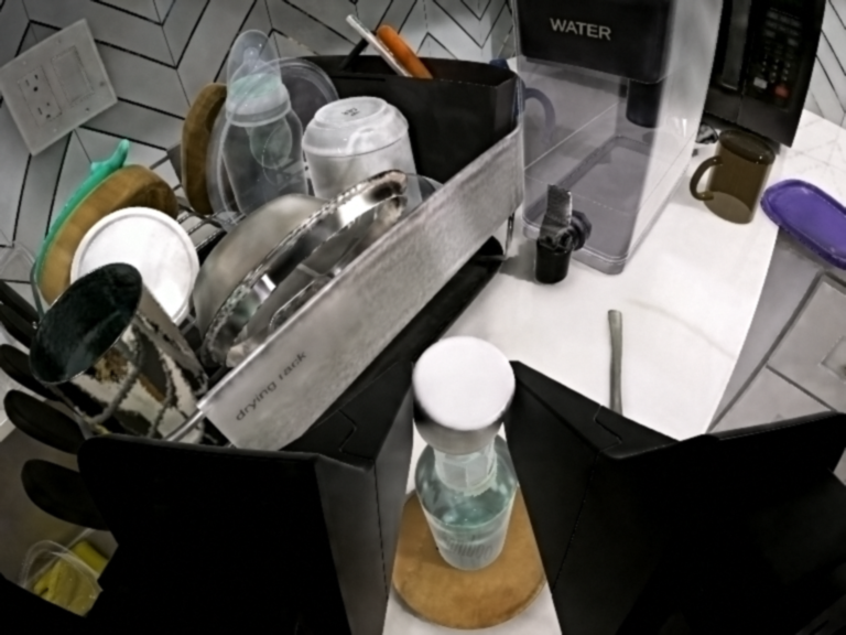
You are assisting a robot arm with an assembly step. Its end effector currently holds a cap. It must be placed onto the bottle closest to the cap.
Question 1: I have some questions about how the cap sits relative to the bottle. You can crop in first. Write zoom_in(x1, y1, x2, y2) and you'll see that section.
zoom_in(340, 330, 550, 540)
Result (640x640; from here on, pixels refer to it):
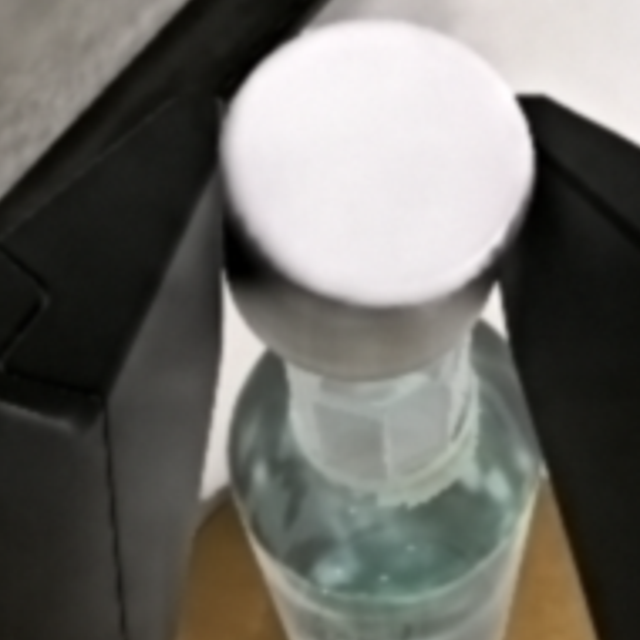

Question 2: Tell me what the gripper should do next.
Tilt the cap's back end 5° left and 10° away from the camera, pivoting on its leading end. Then slide it straight on.
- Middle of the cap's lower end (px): [359, 252]
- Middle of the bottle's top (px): [375, 334]
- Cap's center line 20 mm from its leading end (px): [377, 158]
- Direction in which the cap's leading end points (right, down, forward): [0.01, 0.53, 0.85]
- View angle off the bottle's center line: 26°
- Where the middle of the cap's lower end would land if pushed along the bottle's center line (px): [367, 333]
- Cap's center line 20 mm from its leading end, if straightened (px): [346, 117]
